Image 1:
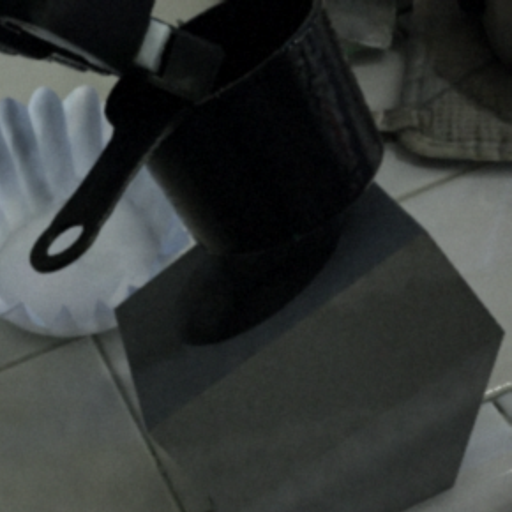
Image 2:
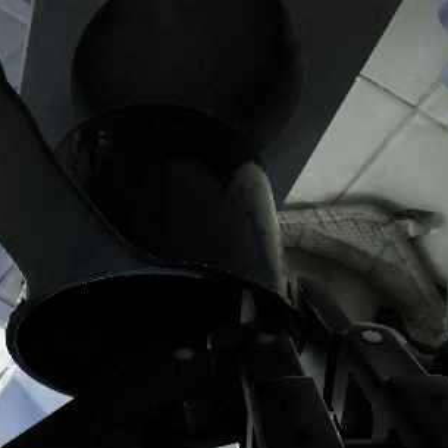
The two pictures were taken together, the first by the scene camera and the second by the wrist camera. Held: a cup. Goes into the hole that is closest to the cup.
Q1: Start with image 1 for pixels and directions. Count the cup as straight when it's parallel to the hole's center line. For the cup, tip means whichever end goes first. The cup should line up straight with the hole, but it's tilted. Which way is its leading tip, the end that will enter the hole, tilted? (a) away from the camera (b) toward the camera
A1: a
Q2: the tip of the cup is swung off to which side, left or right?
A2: left
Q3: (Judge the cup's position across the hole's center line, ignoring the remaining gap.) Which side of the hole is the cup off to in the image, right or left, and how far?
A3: Right, 25.9 mm
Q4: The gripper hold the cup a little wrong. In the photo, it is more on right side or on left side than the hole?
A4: Right side
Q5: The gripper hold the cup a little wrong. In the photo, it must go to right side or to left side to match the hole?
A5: Left side
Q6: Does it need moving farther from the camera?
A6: Yes.
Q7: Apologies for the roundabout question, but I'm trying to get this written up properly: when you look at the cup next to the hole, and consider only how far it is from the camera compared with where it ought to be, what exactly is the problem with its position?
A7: It's too close to the camera
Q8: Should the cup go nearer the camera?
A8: No
